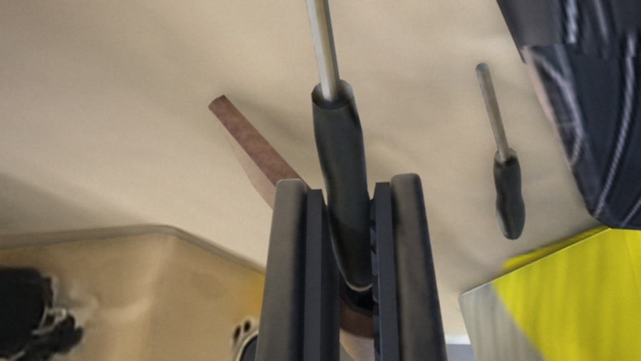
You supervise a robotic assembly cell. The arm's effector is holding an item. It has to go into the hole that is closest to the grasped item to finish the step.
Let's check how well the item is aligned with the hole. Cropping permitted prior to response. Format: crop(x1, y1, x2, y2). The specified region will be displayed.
crop(270, 161, 470, 361)
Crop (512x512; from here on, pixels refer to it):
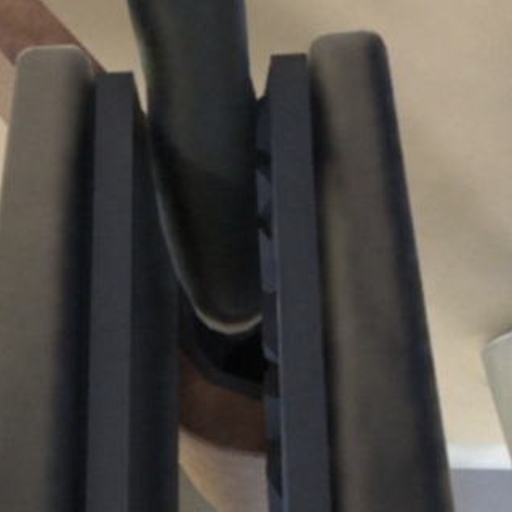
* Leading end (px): [231, 299]
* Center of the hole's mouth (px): [264, 300]
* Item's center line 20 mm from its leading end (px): [207, 142]
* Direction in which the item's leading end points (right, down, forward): [0.12, 0.57, 0.82]
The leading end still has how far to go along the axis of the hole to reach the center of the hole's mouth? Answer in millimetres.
Can't tell exactly from nearly end-on: about 0 to 7 mm. A look from the side would settle it.
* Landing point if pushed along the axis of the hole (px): [234, 309]
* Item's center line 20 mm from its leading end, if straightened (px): [209, 211]
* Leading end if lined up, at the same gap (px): [262, 290]
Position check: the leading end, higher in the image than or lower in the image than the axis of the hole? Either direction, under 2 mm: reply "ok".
ok
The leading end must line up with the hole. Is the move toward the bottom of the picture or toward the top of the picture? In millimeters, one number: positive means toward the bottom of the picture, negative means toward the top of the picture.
-1
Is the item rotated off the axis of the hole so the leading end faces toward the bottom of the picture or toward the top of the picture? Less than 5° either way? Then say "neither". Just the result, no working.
Down
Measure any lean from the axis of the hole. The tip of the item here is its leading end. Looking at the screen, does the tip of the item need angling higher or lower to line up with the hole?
Higher
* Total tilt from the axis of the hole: 12°
